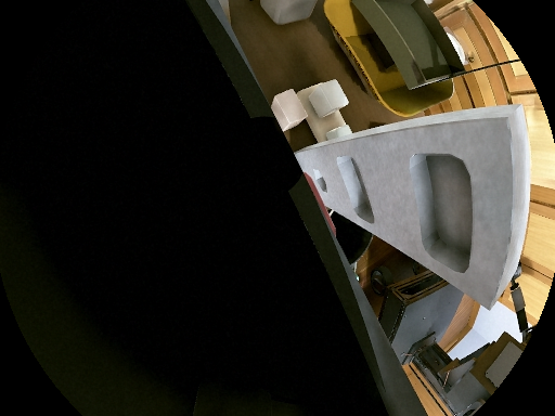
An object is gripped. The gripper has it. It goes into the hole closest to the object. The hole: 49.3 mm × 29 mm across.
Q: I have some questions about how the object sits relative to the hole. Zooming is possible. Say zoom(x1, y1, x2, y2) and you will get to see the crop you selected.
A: zoom(230, 100, 420, 290)
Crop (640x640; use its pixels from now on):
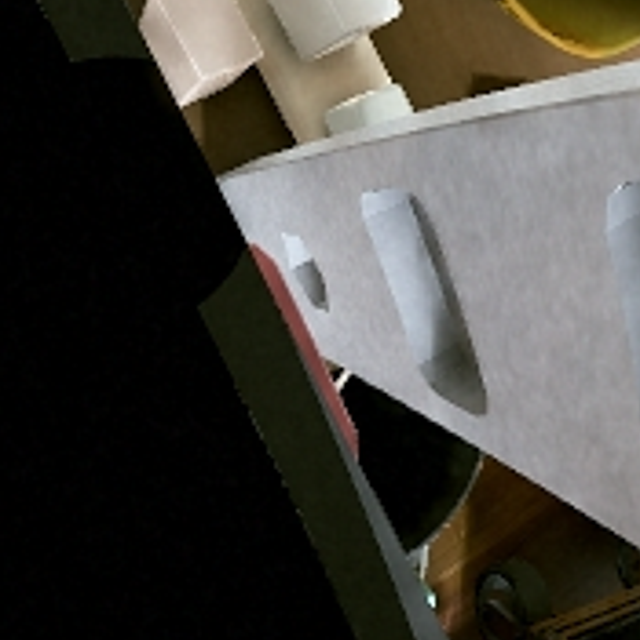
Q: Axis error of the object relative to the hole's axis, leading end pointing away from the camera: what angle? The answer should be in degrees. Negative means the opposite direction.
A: -1
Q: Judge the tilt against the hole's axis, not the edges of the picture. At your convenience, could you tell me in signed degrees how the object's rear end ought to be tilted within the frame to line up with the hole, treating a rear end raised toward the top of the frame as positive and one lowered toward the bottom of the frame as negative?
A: +2°
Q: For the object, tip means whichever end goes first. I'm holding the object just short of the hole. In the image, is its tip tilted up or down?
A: Up
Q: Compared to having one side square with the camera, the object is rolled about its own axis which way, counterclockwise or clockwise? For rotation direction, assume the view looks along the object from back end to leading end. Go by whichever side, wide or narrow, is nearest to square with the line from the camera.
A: clockwise
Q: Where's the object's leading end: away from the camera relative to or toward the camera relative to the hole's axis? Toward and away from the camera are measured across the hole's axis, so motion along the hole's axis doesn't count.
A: toward
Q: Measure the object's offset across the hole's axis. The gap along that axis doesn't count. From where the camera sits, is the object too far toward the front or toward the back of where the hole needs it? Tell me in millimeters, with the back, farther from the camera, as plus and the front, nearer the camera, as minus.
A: -10.6 mm
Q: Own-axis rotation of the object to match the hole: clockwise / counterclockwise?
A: clockwise
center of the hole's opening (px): (424, 303)
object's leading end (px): (307, 345)
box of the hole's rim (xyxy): [360, 188, 487, 416]
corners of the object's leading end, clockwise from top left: (244, 244), (271, 240), (371, 455), (333, 428)
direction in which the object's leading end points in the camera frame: [0.88, -0.47, 0.01]
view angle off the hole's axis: 66°
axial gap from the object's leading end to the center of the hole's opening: 28.6 mm
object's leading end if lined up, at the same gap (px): (303, 365)
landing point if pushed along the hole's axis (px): (437, 278)
